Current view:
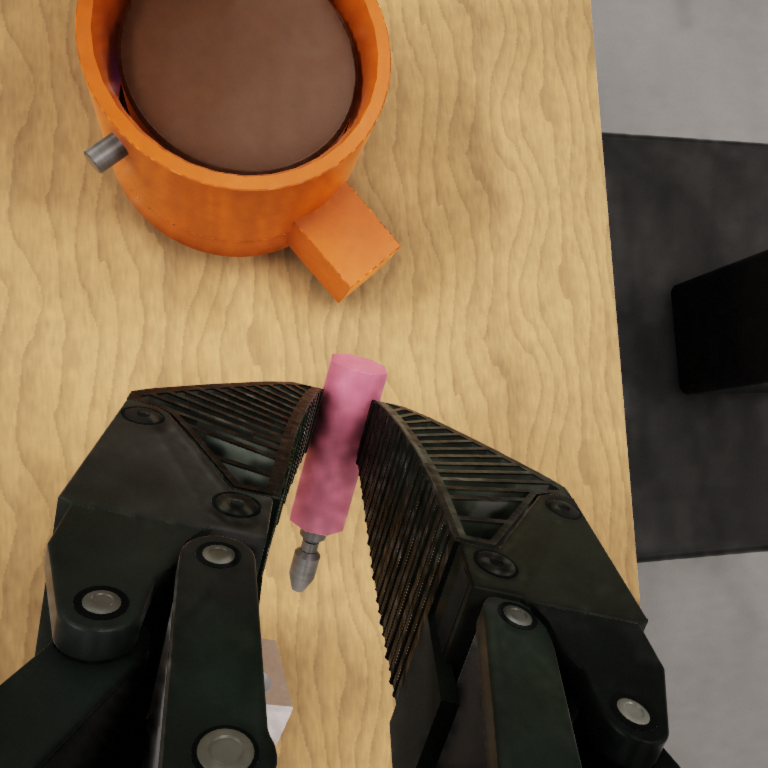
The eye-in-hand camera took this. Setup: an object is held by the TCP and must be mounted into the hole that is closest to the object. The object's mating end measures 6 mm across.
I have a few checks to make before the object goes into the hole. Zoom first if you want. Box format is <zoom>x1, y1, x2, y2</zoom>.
<zoom>100, 460, 390, 750</zoom>
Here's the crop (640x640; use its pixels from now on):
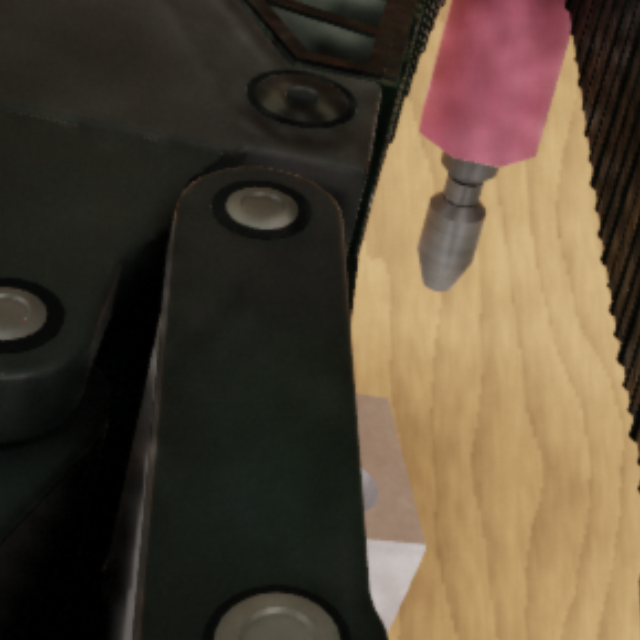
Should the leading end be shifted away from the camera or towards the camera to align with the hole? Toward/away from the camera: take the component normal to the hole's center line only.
away
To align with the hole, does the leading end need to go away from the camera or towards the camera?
away
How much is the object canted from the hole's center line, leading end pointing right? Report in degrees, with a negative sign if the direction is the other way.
7
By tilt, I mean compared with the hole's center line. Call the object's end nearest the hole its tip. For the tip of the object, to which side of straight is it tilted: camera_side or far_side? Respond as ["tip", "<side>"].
["tip", "far_side"]
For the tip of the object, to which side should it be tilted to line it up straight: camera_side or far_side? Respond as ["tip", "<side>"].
["tip", "camera_side"]
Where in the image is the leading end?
[436, 285]
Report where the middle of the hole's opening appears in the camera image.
[343, 485]
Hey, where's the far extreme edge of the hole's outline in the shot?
[352, 463]
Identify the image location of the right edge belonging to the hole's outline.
[377, 500]
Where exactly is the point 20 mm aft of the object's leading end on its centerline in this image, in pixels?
[482, 117]
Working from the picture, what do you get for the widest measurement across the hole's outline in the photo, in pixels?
74
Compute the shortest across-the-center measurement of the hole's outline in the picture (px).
49
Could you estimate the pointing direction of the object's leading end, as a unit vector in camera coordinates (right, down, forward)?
[-0.26, 0.93, 0.27]
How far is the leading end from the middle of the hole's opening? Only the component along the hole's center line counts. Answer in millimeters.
28.5 mm
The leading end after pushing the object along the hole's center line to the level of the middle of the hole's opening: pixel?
[342, 500]
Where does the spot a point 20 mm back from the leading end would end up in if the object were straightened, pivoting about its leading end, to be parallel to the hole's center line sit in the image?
[507, 122]
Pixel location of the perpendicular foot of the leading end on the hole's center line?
[435, 272]
